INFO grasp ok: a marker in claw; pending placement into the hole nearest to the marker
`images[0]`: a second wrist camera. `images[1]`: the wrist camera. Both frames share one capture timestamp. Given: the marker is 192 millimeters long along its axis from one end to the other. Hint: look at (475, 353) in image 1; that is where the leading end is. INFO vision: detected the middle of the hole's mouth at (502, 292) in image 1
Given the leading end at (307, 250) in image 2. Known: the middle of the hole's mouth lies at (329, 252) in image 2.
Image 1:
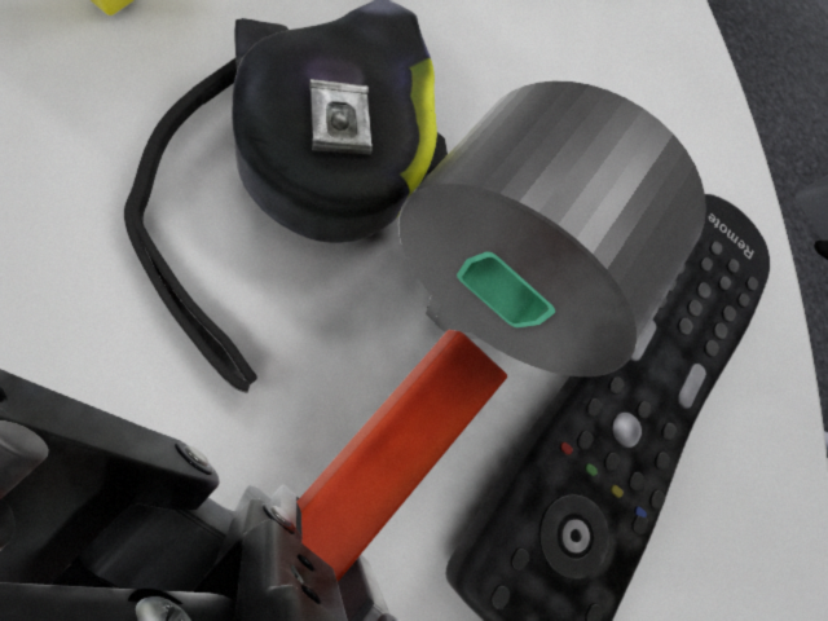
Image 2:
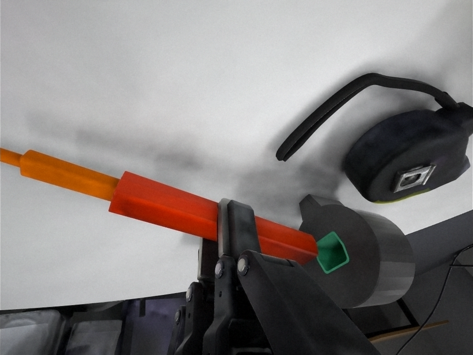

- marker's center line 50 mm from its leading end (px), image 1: (349, 501)
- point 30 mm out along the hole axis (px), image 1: (441, 375)
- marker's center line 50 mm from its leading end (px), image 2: (251, 232)
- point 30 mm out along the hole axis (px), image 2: (301, 250)
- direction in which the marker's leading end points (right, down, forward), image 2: [0.86, 0.35, 0.36]
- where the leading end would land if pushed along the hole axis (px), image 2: (323, 251)
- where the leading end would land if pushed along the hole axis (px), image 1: (510, 306)
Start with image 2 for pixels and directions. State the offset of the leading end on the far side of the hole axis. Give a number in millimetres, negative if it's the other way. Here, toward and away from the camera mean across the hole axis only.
6
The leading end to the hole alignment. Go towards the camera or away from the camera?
towards
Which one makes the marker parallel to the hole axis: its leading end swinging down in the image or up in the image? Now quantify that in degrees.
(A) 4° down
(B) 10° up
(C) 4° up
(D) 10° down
B
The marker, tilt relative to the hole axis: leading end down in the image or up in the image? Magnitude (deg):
down, 10°
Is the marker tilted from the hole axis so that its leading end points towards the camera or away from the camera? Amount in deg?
towards, 3°
